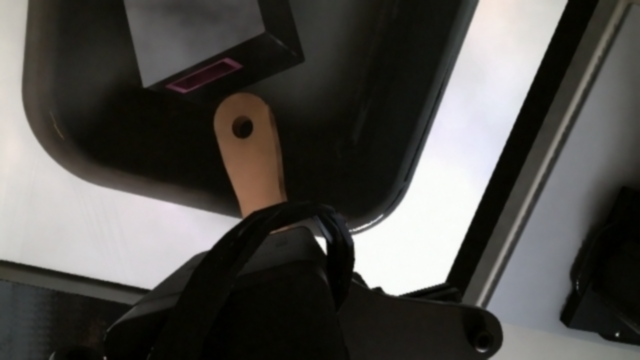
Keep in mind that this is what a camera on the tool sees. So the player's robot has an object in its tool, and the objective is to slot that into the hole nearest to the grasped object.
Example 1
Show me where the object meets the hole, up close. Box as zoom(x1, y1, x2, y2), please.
zoom(70, 0, 330, 260)
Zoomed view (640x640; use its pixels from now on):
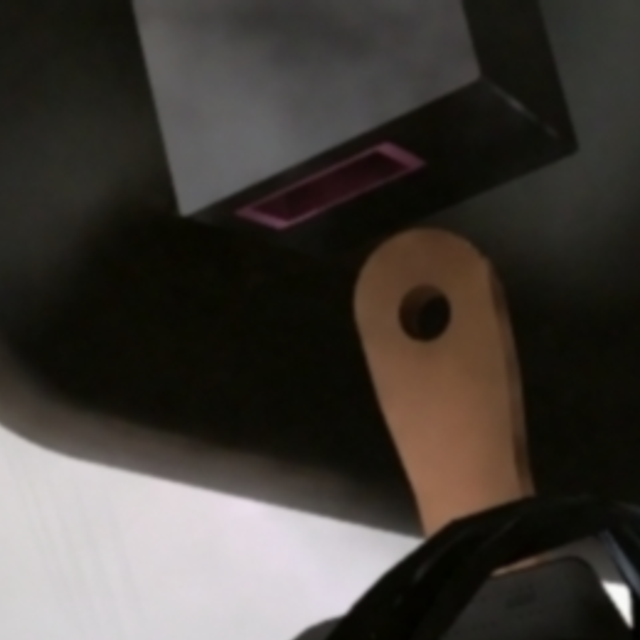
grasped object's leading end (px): (413, 237)
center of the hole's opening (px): (330, 188)
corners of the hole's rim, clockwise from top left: (248, 208), (377, 149), (411, 167), (288, 222)
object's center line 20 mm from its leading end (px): (443, 357)
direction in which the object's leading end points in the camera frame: [-0.26, -0.96, 0.13]
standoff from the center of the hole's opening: 9.0 mm
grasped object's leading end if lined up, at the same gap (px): (344, 242)
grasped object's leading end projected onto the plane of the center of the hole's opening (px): (400, 184)

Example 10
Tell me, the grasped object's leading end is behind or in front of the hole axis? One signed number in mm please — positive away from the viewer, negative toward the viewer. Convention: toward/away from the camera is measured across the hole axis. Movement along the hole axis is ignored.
3.8

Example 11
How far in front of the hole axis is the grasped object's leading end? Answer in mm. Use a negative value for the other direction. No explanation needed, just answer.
-3.8

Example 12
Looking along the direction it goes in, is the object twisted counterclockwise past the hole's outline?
No.

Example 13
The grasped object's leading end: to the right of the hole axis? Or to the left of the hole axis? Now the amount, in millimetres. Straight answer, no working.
10.6 mm right
